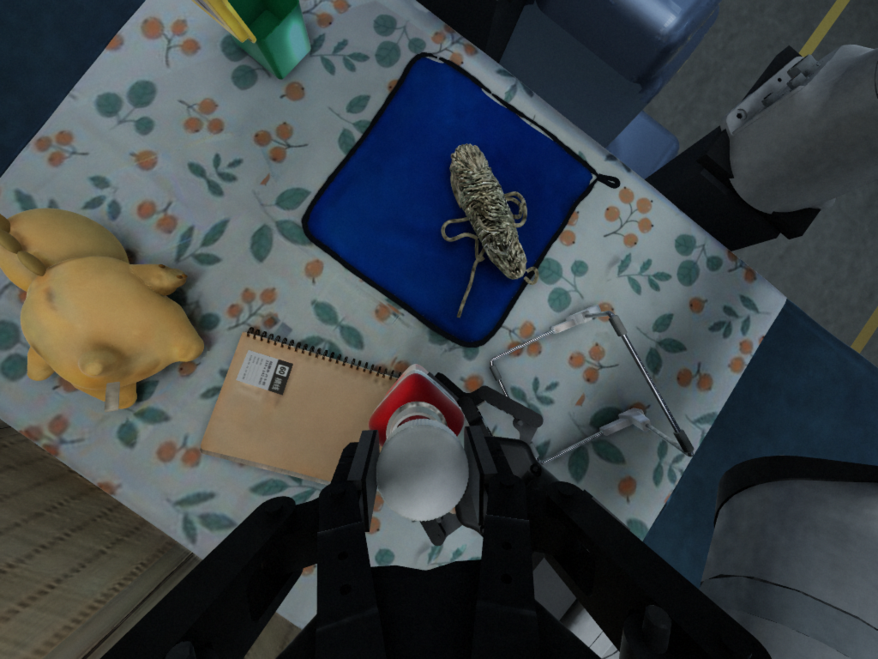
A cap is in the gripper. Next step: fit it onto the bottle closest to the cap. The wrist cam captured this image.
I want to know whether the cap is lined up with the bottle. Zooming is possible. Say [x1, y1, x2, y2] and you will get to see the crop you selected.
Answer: [320, 350, 500, 530]
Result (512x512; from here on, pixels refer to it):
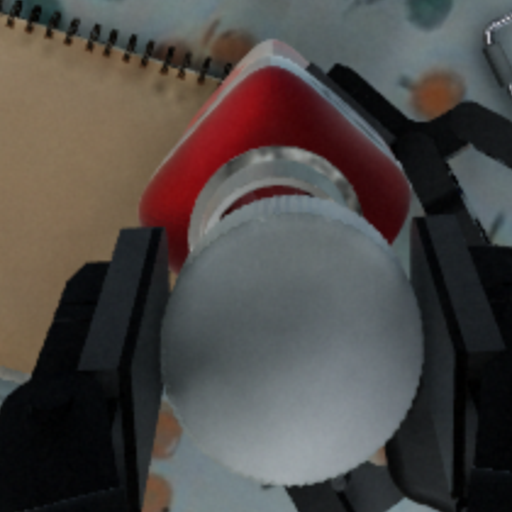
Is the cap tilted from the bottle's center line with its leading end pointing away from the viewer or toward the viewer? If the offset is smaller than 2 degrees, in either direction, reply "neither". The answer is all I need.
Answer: Away
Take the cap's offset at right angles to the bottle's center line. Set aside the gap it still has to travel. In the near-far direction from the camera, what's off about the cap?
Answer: It's too near the camera.
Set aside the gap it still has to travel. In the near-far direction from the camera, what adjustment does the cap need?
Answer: Move it farther from the camera.
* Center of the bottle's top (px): (277,254)
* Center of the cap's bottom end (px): (291,318)
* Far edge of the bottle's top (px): (281,334)
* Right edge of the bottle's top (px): (355,248)
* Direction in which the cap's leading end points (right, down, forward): [-0.05, 0.10, 0.99]
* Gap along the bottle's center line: 44.8 mm
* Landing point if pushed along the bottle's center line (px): (286,246)
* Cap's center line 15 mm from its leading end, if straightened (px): (294,351)
